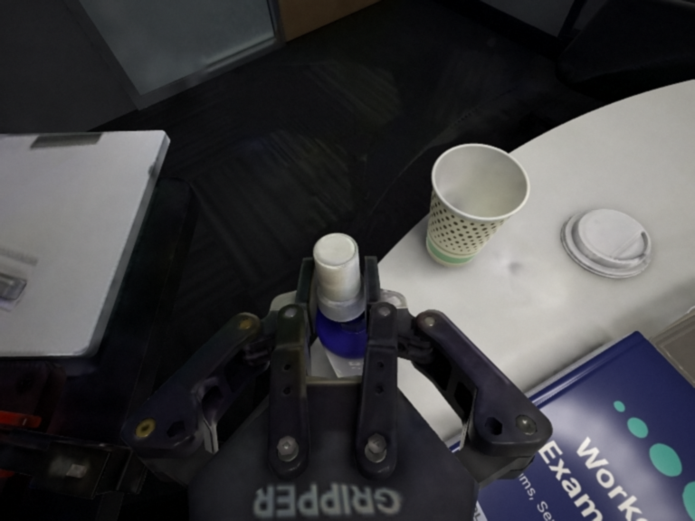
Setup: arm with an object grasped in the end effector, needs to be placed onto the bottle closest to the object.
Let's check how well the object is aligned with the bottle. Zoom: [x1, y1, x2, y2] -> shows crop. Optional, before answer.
[290, 220, 430, 360]
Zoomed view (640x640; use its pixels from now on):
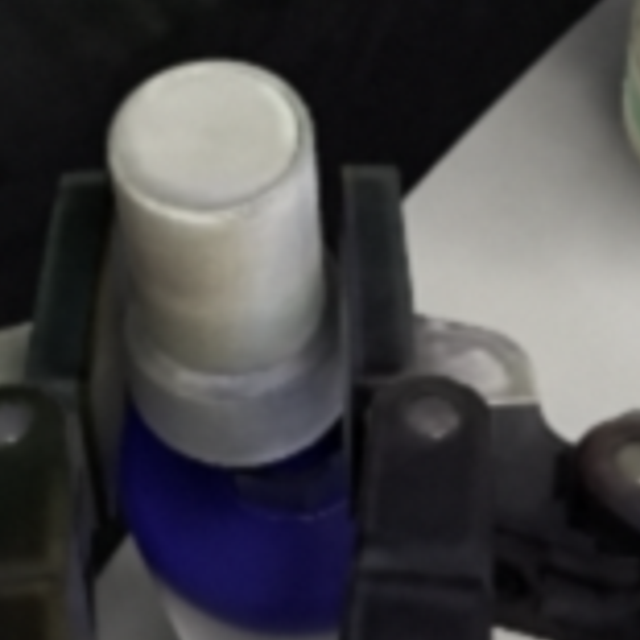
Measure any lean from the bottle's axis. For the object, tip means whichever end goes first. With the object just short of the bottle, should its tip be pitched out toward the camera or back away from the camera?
Back away from the camera
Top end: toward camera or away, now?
away
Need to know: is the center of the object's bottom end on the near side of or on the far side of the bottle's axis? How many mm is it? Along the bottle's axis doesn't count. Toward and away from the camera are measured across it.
far side, 2 mm
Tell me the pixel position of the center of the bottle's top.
[285, 402]
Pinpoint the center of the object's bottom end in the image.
[241, 365]
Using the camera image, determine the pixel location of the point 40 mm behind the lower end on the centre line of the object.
[216, 174]
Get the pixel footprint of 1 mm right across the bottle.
7.6
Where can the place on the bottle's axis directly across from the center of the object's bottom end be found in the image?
[283, 377]
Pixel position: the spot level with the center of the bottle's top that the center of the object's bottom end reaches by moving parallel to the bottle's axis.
[246, 390]
